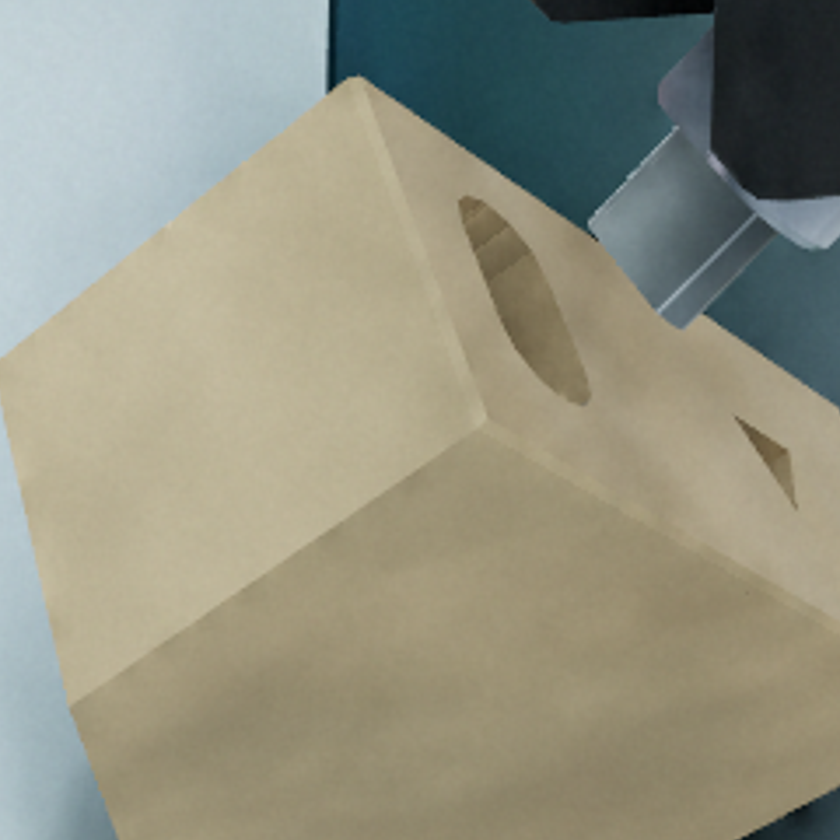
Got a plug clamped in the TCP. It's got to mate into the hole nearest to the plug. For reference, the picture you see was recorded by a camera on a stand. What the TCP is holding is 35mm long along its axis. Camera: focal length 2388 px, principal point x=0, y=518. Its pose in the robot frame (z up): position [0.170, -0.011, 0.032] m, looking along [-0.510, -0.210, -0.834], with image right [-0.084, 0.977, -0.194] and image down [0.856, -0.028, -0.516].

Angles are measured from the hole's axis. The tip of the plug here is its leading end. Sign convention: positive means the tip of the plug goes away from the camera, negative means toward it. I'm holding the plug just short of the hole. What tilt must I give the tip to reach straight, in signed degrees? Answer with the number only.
4
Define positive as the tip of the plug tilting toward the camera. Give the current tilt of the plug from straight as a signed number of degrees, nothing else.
4
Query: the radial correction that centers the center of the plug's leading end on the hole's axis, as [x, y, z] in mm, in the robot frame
[-3.0, -0.6, -0.5]
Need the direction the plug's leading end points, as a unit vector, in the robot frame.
[0.42, -0.68, -0.60]
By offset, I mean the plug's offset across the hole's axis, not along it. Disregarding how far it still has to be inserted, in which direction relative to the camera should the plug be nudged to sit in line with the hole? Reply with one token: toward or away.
away
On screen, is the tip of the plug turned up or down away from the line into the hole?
down
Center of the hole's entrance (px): x=524, y=298
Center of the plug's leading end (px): x=634, y=275
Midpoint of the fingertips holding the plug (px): x=753, y=85
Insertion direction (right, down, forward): [-0.69, 0.52, 0.51]
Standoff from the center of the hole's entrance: 6 mm
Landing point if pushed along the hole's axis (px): x=537, y=342
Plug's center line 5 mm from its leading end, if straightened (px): x=723, y=213
